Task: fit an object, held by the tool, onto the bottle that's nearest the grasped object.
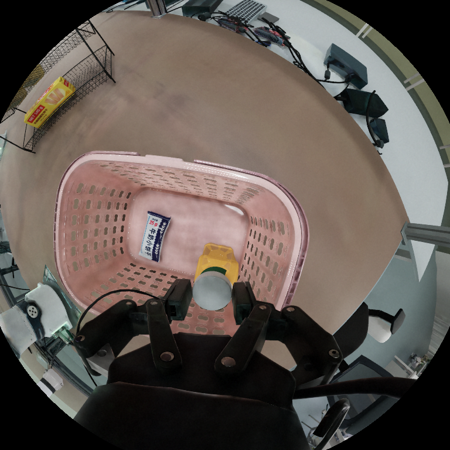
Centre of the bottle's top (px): (214, 297)
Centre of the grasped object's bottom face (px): (212, 288)
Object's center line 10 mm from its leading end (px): (211, 293)
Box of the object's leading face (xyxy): [193, 271, 231, 305]
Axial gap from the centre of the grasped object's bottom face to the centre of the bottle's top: 3.2 mm
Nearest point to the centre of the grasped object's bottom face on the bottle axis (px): (214, 299)
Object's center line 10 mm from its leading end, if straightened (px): (211, 293)
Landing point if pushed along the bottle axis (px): (212, 287)

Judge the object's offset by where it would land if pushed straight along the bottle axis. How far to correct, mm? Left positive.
-3.0 mm

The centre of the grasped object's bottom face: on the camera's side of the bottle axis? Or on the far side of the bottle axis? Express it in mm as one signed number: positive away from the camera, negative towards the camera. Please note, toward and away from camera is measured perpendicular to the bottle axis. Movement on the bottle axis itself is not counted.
-12.2
